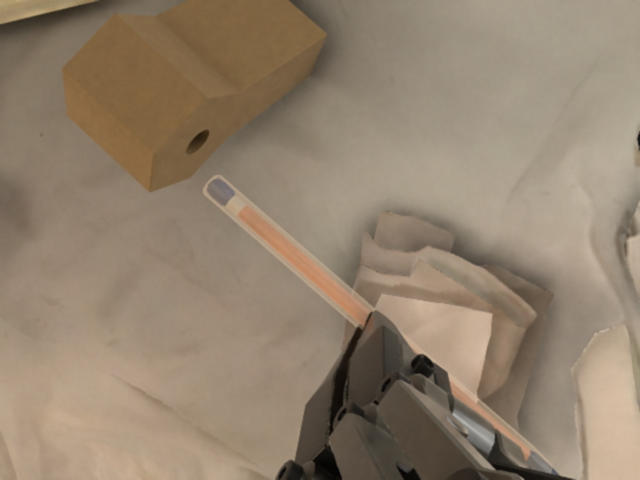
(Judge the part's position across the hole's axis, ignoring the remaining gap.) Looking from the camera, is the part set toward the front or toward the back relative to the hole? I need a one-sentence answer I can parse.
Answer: It is set toward the back.
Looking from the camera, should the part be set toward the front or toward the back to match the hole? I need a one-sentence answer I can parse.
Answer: It should be set toward the front.
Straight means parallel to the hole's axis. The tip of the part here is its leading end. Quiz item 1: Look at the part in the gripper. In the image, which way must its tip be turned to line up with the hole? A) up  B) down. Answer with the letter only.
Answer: A
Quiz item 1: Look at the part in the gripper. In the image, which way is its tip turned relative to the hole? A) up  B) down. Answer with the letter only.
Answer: B
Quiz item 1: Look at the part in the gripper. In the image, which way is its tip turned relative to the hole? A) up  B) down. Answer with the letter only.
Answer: B
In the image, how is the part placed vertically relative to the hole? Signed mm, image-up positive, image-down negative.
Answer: -6.6 mm
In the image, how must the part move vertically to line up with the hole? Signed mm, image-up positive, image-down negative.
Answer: +6.6 mm
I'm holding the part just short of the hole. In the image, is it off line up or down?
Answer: down
